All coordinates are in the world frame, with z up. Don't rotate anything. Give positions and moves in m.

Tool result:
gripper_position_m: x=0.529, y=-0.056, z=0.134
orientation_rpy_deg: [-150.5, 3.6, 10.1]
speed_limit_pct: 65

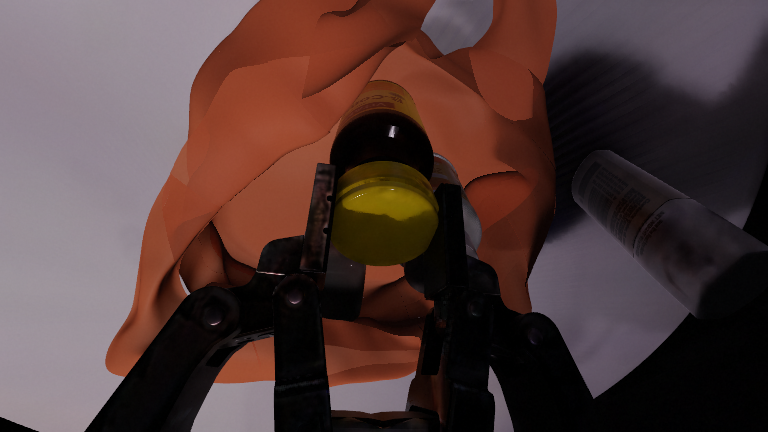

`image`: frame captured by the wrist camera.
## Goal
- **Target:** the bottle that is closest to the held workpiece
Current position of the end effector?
x=0.529, y=-0.056, z=0.134
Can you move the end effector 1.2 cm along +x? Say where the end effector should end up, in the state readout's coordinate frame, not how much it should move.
x=0.541, y=-0.056, z=0.134
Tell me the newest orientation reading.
[-150.5, 3.6, 10.1]
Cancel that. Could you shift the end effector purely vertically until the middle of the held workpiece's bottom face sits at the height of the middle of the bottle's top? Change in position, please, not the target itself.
x=0.000, y=0.000, z=-0.010
